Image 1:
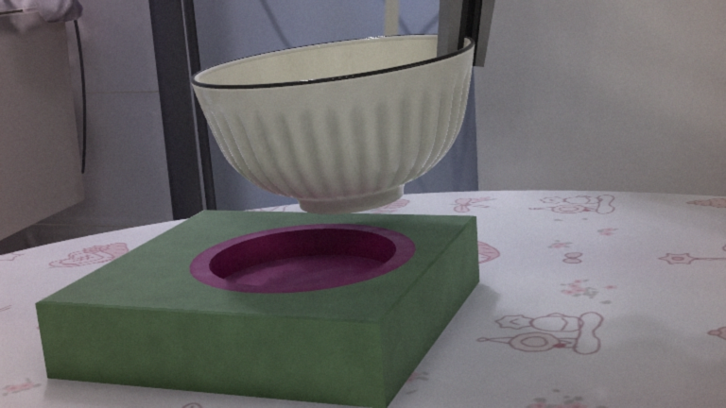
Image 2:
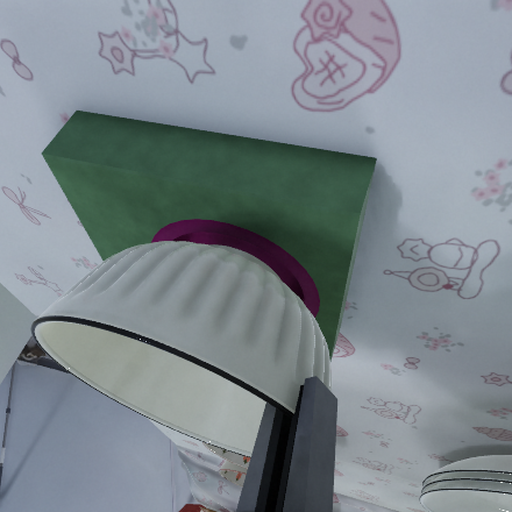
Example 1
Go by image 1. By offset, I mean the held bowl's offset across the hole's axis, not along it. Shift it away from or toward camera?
Toward
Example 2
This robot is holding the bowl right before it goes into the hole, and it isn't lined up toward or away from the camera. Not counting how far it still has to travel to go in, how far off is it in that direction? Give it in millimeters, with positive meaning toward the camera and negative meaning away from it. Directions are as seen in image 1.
-23.6 mm
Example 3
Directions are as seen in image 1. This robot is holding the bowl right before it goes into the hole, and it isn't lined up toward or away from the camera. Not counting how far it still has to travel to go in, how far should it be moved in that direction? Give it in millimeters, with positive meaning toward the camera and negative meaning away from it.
+23.6 mm
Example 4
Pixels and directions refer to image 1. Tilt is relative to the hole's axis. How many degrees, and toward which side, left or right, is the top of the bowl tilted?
3 degrees, left
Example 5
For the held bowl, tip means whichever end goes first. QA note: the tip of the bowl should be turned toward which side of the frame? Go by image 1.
Left
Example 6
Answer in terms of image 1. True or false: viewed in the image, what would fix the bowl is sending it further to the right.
False
